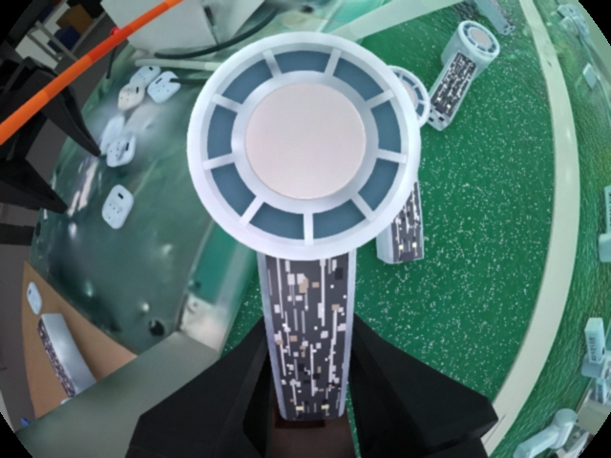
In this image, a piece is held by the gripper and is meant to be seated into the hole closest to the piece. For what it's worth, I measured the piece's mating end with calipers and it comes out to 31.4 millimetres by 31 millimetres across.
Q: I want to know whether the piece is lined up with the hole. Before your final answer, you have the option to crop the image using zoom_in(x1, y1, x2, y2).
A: zoom_in(160, 158, 460, 458)
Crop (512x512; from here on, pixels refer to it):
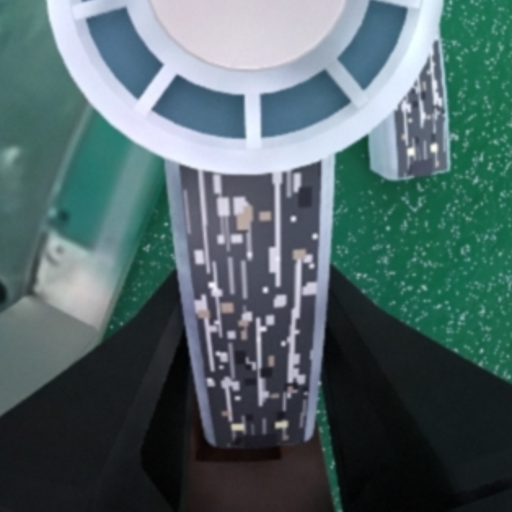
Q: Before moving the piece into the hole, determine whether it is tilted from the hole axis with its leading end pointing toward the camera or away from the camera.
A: Away
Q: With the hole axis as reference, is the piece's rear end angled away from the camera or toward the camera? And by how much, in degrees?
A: Toward, 1.7 degrees
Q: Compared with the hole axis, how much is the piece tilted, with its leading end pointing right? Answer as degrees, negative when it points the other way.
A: 1.5
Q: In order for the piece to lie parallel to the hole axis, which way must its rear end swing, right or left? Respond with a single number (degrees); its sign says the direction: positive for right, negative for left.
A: 1.5
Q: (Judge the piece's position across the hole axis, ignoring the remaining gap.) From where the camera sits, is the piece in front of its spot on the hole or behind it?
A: behind
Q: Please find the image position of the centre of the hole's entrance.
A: [236, 420]
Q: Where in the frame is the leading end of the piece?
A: [257, 407]
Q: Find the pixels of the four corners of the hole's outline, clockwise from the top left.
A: [186, 384], [284, 382], [295, 459], [178, 461]
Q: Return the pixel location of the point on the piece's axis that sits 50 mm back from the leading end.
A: [253, 283]
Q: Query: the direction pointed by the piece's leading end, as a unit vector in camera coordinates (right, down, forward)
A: [0.03, 0.97, 0.24]
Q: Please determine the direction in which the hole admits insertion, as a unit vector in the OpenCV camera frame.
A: [0.01, 0.98, 0.22]
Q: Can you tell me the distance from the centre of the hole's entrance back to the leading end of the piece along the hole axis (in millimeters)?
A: 4.5 mm
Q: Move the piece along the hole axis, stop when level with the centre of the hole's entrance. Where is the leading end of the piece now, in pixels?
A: [257, 416]
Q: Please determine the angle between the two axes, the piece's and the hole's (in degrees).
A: 2.3 degrees
